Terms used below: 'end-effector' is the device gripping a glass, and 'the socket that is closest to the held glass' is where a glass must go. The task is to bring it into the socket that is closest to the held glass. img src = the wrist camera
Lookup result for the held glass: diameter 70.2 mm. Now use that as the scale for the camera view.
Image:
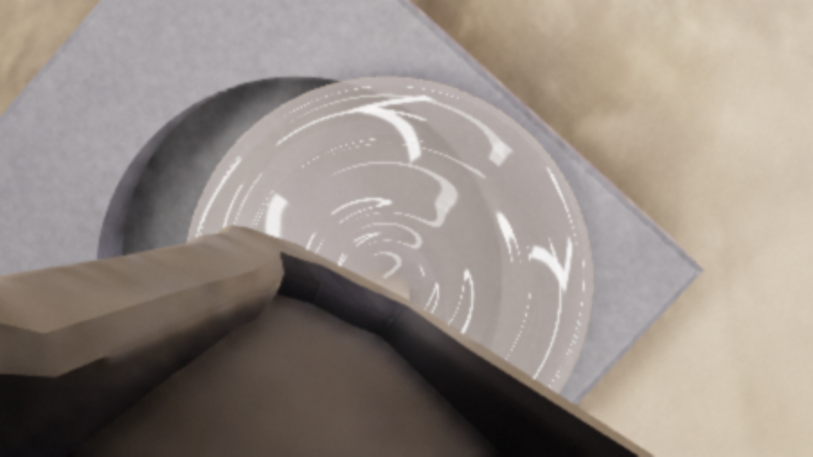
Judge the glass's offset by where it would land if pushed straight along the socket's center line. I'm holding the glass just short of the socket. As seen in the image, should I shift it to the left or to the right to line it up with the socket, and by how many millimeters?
To the left, 16.0 mm

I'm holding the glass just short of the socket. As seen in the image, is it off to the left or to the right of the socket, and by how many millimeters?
To the right, 16.0 mm

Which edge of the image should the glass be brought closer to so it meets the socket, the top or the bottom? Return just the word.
bottom

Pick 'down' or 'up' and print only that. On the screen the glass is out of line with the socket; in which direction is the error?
up

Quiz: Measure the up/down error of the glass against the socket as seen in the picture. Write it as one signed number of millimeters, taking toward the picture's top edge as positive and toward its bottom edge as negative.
+1.0 mm
